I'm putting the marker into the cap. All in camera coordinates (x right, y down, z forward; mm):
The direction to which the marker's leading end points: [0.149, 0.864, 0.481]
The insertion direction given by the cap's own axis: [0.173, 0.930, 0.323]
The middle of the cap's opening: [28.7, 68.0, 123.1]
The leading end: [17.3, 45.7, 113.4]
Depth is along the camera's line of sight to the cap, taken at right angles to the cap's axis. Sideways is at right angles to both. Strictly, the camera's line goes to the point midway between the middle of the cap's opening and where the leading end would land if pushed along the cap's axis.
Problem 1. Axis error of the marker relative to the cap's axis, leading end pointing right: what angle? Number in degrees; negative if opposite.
-2
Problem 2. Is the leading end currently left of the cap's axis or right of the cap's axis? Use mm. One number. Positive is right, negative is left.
-6.9
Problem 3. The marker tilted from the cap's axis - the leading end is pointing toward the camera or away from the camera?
away
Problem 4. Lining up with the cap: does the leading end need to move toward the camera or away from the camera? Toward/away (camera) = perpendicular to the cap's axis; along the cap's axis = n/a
away
